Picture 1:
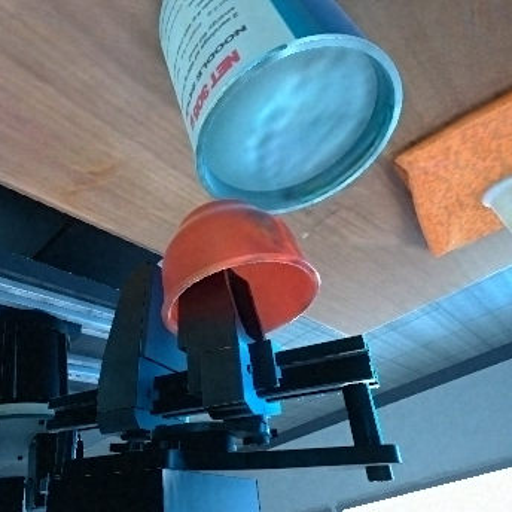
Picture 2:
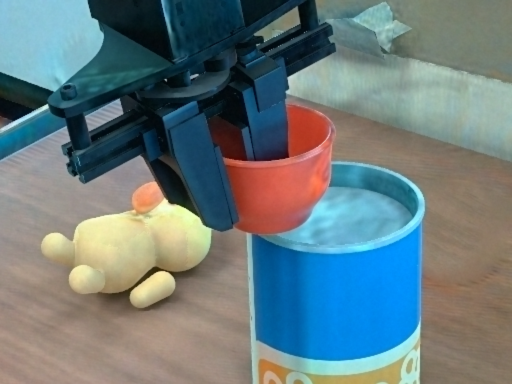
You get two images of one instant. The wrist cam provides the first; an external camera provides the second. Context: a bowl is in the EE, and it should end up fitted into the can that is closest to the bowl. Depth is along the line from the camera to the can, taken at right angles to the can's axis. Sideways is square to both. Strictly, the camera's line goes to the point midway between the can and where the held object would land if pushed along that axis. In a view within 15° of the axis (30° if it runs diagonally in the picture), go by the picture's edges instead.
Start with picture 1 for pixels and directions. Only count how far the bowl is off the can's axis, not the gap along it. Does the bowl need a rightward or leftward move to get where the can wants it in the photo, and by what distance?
Rightward, 33 mm

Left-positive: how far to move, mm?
-33 mm

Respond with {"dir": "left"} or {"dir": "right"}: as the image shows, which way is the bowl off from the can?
{"dir": "left"}

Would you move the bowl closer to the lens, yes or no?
Yes
